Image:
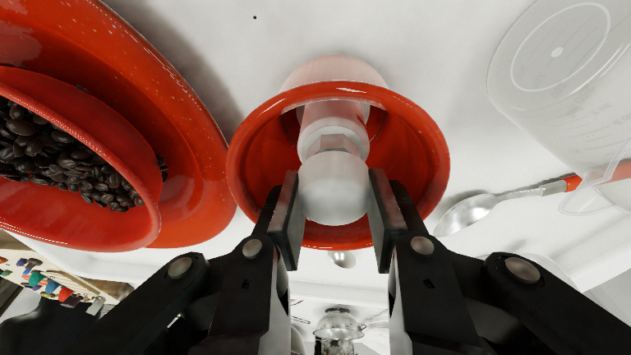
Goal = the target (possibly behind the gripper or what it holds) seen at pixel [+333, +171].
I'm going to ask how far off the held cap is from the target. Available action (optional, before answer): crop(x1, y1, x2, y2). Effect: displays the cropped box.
crop(280, 120, 390, 230)
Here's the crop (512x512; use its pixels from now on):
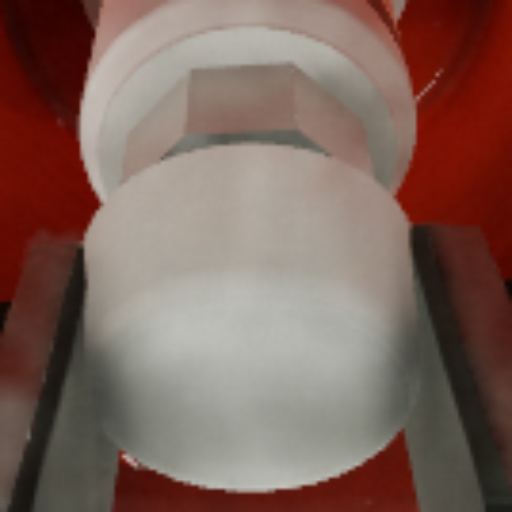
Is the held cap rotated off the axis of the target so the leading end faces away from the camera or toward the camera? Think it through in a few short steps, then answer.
If it were straight, the held cap would be seen about 41° from end-on
It's seen about 47° from end-on
Its tail end leans 47 - 41 = 6° away from the camera, so its leading end points toward the camera
So: toward
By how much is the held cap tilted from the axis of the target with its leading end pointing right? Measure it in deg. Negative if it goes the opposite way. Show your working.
Leading end at (247, 272)
10 mm back along its center line: (248, 353)
If it were straight, that would be at (247, 345)
The difference has a component of 0.9 px right
At about 11.22 px/mm, that's 0.9 / 11.22 = 0.1 mm
Its tail end leans asin(0.1 / 10) = 1° that way, so its leading end points left
So: -1
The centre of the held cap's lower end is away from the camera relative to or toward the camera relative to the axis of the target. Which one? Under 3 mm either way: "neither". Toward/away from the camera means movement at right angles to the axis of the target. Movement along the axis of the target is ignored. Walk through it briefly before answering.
Leading end at (247, 272), target at (249, 238)
Gap along the axis ≈ 3.3 mm
Pushed straight on, it lands at (246, 250)
Its miss has a component of 12.0 px away from the camera
Scale that way ≈ 7.83 px/mm
Offset = 12.0 / 7.83 = 1.5 mm
So: neither
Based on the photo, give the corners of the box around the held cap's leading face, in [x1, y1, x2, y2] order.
[82, 143, 415, 372]
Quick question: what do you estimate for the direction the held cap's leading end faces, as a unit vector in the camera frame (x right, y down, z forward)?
[0.04, -0.73, 0.68]
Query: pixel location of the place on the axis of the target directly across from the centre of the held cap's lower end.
(249, 260)
